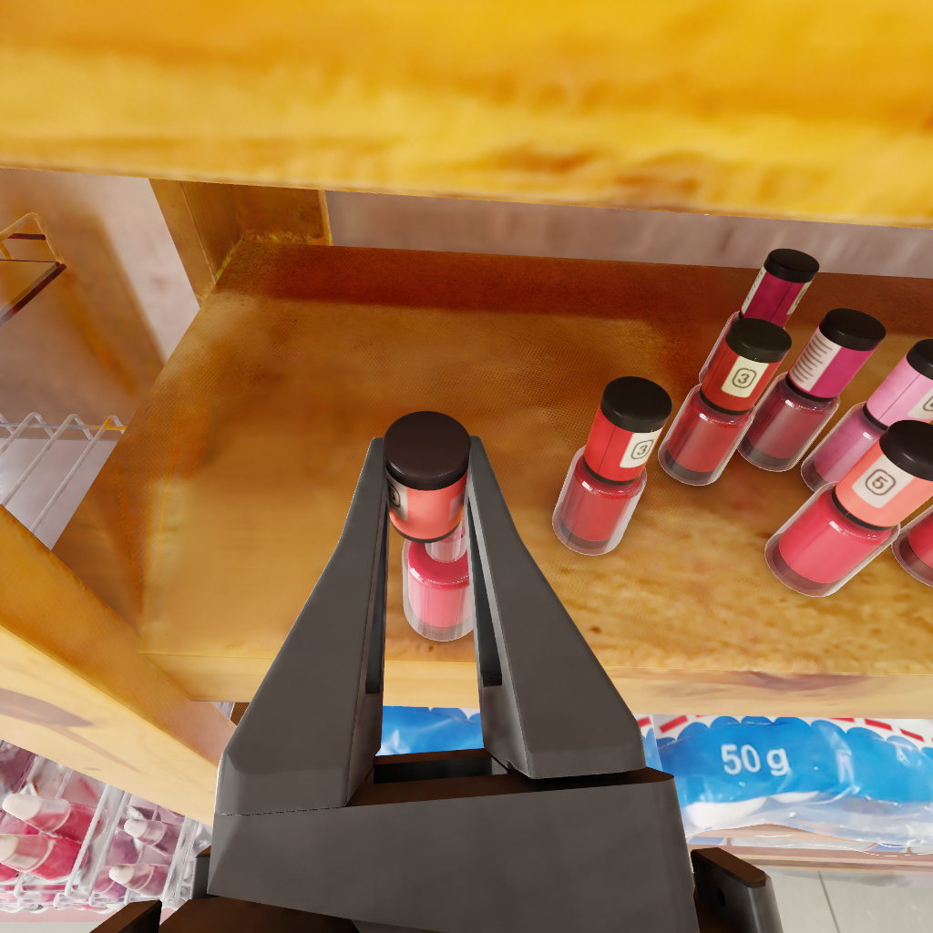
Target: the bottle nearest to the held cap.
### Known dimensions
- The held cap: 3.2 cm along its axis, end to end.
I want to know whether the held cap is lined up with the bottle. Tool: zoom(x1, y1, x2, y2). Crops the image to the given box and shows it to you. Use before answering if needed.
zoom(360, 400, 560, 600)
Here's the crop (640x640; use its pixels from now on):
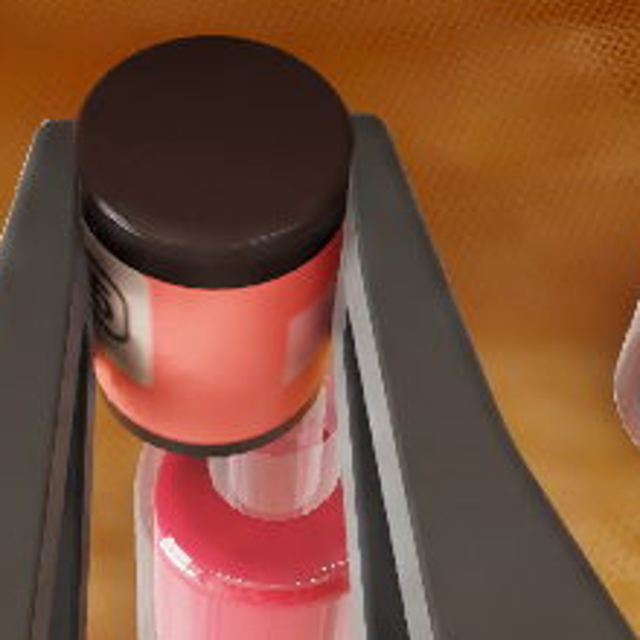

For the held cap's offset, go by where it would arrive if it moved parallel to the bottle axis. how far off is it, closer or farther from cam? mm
farther, 2.0 mm

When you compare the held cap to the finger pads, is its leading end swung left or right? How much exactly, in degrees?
Left, 1°

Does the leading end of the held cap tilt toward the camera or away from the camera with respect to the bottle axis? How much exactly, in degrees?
Away, 4°
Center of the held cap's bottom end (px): [209, 354]
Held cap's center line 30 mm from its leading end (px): [215, 147]
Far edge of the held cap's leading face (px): [212, 258]
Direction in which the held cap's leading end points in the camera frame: [-0.08, 0.61, 0.79]
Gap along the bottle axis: 0.37 cm
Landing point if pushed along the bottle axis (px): [210, 377]
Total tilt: 4°
